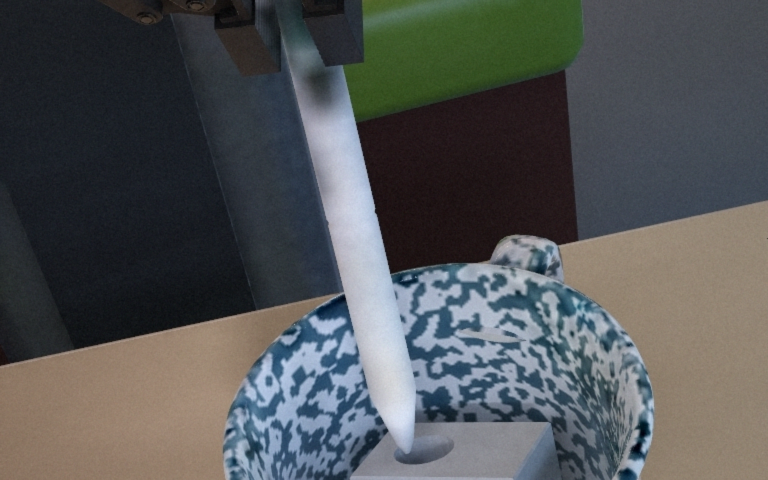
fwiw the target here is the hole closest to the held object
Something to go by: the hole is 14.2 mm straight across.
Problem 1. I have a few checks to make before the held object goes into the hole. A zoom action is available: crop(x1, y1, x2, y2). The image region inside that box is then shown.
crop(290, 270, 500, 480)
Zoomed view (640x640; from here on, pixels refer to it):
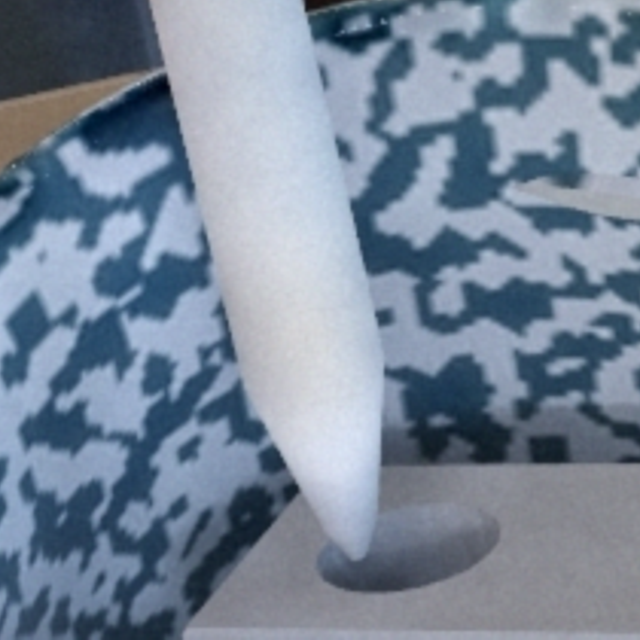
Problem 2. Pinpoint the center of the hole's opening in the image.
(408, 547)
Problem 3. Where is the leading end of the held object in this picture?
(357, 555)
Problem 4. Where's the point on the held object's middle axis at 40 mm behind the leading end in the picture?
(245, 83)
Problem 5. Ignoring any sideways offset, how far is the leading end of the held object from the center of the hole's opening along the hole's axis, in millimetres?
1.1 mm
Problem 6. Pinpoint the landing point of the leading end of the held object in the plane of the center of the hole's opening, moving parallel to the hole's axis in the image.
(360, 568)
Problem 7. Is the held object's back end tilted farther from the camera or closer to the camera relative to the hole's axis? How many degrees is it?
closer, 6°
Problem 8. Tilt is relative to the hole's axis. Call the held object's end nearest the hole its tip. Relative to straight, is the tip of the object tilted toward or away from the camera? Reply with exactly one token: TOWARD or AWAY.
AWAY
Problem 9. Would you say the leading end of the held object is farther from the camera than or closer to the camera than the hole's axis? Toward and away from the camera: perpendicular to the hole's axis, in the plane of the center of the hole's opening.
closer
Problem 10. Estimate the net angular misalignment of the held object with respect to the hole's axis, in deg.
6°
